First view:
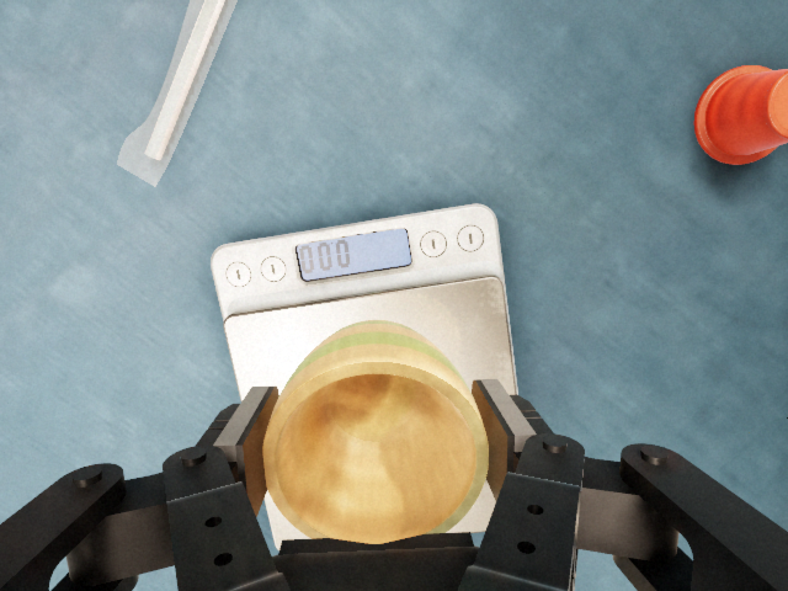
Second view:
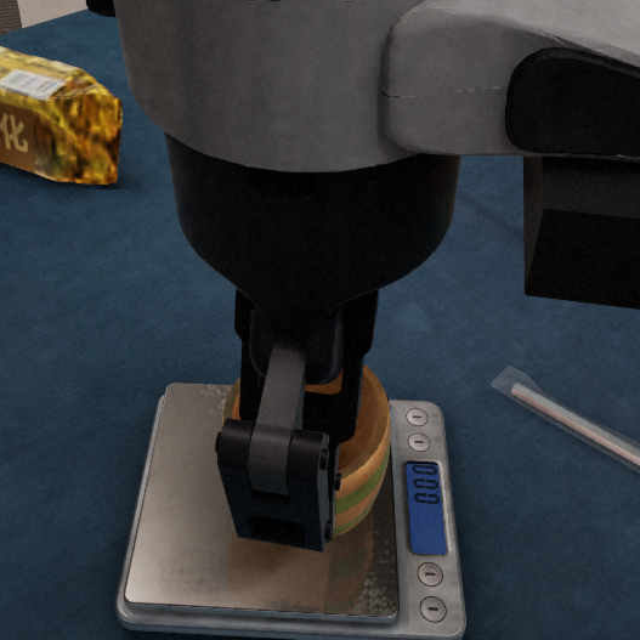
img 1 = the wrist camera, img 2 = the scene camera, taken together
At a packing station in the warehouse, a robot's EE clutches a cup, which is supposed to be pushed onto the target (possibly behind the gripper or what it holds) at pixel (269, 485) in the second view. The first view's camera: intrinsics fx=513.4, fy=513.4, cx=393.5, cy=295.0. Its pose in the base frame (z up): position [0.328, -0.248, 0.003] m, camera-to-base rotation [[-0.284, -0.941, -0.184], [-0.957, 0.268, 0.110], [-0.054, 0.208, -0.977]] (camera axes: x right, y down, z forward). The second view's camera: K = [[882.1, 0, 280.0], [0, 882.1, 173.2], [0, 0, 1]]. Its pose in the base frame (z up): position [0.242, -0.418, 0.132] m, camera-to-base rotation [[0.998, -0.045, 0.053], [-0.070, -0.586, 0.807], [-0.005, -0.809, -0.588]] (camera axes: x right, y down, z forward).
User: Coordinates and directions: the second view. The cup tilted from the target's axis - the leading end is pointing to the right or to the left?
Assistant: right
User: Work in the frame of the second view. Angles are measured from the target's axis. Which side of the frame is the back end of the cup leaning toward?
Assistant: Left
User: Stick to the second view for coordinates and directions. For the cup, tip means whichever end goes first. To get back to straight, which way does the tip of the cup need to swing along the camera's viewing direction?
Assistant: Toward the camera
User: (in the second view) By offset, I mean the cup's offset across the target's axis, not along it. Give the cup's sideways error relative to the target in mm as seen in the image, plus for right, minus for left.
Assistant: +18.2 mm
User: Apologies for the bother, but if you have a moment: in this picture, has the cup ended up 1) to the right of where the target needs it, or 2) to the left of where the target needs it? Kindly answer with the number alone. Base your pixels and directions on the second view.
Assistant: 1
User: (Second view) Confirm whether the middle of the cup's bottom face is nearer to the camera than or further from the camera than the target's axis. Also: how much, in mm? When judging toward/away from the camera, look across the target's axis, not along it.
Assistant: 2.5 mm nearer
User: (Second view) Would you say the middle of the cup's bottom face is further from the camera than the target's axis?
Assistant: no
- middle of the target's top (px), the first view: (381, 425)
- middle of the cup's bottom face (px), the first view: (376, 383)
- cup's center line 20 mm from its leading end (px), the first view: (376, 414)
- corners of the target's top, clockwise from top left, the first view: (219, 315), (503, 273), (534, 528), (276, 555)
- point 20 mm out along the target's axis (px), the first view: (376, 453)
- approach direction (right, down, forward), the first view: [0.05, -0.21, 0.98]
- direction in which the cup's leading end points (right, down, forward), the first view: [-0.04, -0.30, 0.95]
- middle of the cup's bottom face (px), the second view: (316, 481)
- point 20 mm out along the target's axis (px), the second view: (268, 453)
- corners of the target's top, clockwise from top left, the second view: (166, 381), (389, 390), (401, 618), (120, 603)
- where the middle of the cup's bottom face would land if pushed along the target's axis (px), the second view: (316, 491)
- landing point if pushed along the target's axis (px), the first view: (377, 377)
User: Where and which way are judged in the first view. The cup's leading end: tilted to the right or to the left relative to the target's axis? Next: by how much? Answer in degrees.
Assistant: 6° left
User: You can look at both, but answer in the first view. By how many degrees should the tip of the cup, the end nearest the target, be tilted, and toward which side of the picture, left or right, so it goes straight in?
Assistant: 6° to the right
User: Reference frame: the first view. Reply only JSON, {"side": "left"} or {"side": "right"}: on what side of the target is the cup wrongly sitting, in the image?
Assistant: {"side": "left"}
